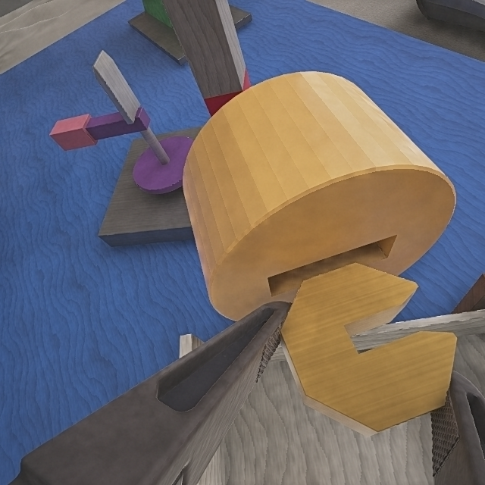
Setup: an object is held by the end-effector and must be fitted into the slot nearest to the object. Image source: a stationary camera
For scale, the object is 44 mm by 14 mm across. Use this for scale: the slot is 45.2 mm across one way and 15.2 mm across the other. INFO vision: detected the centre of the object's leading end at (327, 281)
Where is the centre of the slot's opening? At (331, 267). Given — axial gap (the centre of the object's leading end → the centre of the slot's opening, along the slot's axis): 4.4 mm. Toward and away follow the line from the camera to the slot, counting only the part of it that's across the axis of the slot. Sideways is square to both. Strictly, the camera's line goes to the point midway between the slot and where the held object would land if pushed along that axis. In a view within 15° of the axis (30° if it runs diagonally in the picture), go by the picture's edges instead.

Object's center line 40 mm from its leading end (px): (395, 405)
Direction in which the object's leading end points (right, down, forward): [-0.30, -0.75, 0.59]
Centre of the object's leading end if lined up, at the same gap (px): (336, 277)
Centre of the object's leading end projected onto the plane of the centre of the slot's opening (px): (321, 270)
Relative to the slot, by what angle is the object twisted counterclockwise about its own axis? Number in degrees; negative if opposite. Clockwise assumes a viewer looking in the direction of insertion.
-1.9
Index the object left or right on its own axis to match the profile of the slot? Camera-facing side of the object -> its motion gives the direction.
Left
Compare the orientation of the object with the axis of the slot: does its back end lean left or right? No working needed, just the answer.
Right
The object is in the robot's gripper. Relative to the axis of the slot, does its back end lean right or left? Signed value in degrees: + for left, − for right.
-1.9
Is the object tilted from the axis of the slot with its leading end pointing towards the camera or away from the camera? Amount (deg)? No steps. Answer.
Away, 0.5°
